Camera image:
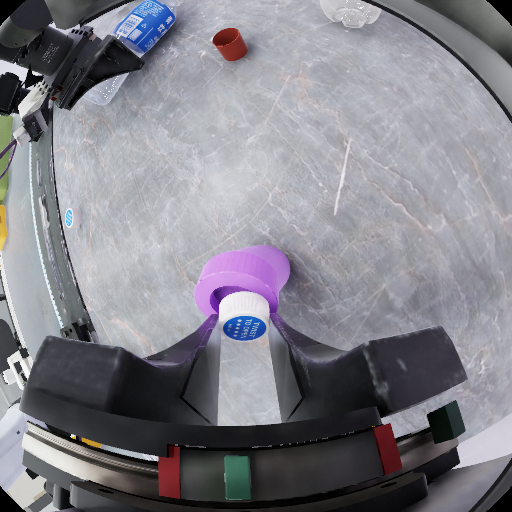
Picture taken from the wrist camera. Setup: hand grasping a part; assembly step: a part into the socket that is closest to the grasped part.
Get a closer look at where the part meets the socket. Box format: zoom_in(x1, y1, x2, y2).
zoom_in(190, 240, 310, 360)
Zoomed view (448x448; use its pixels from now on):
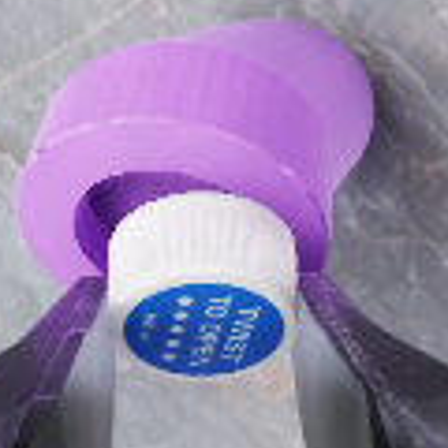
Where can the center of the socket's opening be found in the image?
(168, 240)
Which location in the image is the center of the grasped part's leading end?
(201, 256)
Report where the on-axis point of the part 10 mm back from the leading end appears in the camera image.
(203, 304)
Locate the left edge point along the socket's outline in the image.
(72, 220)
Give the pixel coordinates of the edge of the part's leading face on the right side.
(292, 262)
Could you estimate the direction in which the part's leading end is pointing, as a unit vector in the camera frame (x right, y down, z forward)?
[-0.06, -0.60, 0.80]
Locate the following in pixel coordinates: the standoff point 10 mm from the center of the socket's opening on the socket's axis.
(158, 287)
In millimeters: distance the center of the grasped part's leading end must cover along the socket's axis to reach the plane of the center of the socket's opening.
2.5 mm
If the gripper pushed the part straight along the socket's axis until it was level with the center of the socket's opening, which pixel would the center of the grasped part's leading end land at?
(204, 244)
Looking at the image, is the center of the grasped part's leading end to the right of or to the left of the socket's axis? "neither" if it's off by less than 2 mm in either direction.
Right
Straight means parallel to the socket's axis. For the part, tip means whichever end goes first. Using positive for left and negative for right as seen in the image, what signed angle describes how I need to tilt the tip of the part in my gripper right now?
-9°
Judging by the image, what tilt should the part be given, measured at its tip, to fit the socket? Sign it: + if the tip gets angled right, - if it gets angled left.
9°
